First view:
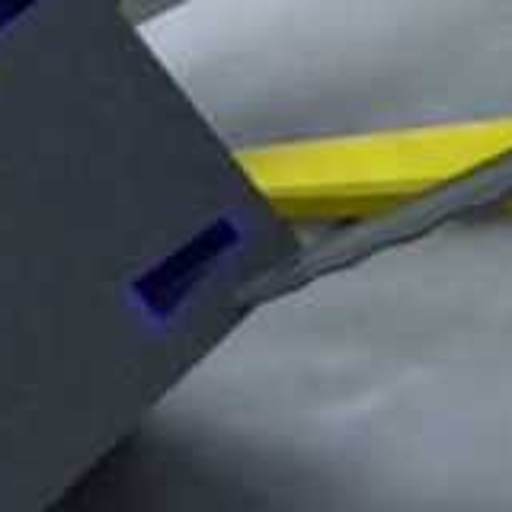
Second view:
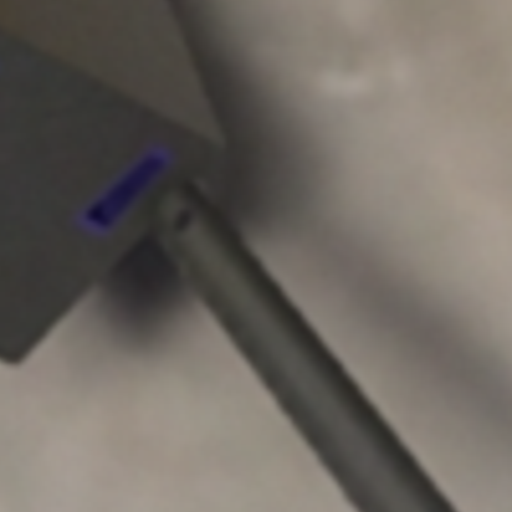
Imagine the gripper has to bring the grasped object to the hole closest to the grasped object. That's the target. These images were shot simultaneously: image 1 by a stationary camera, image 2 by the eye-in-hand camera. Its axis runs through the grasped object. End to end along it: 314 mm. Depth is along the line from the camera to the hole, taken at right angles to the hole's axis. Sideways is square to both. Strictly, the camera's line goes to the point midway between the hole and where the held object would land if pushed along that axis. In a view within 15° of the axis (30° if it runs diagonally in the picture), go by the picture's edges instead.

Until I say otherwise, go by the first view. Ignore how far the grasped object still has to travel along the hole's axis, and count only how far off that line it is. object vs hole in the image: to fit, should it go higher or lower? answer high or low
high
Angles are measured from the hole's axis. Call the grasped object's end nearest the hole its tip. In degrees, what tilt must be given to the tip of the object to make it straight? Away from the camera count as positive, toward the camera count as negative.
+11.7°
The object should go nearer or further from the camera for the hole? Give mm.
Nearer, 3 mm.
